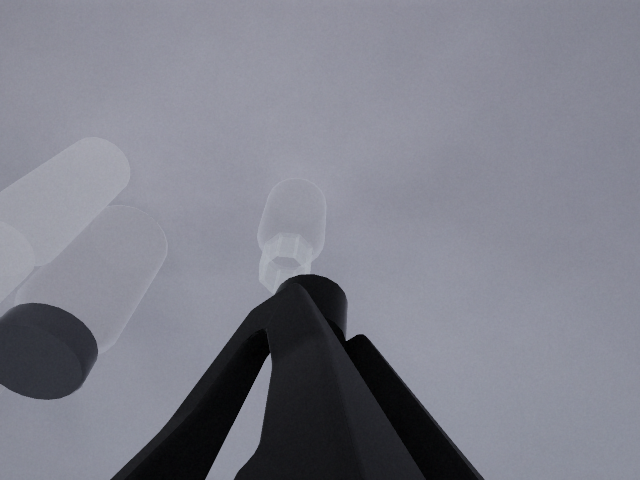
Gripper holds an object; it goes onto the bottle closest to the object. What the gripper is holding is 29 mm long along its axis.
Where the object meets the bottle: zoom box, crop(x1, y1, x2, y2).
crop(230, 220, 390, 380)
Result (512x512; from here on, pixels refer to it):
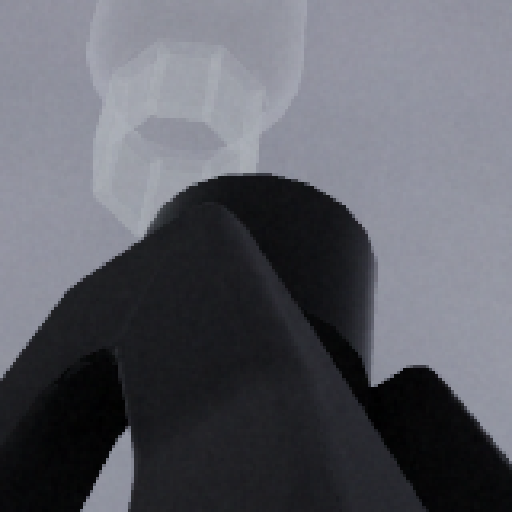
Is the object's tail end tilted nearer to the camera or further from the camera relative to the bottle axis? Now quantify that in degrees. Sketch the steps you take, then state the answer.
Leading end at (259, 263)
10 mm back along its center line: (245, 355)
If it were straight, that would be at (252, 347)
The difference has a component of 9.9 px further from the camera
At about 10.77 px/mm, that's 9.9 / 10.77 = 0.9 mm
Its tail end leans asin(0.9 / 10) = 5° that way, so its leading end points nearer to the camera
Final answer: further, 5°
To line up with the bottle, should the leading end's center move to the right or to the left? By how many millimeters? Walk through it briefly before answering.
Leading end at (259, 263), bottle at (173, 174)
Gap along the axis ≈ 6.8 mm
Pushed straight on, it lands at (263, 213)
Its miss has a component of 94.5 px to the right
Scale that way ≈ 12.3 px/mm
Offset = 94.5 / 12.3 = 7.7 mm
Final answer: left, 7.7 mm
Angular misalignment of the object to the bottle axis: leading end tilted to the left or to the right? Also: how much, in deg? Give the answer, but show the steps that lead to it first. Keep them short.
Leading end at (259, 263)
10 mm back along its center line: (245, 355)
If it were straight, that would be at (252, 347)
The difference has a component of 5.8 px to the left
At about 13.79 px/mm, that's 5.8 / 13.79 = 0.4 mm
Its tail end leans asin(0.4 / 10) = 2° that way, so its leading end points to the right
Final answer: right, 2°
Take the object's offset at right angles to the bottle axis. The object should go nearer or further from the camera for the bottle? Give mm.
Nearer, 2.8 mm.
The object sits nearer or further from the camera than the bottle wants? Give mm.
Further, 2.8 mm.
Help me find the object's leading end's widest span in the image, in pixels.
234 px
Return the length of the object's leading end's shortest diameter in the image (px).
174 px
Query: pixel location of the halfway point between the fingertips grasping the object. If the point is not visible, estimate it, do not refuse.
(257, 339)
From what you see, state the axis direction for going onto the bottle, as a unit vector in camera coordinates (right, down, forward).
[0.03, -0.49, 0.87]
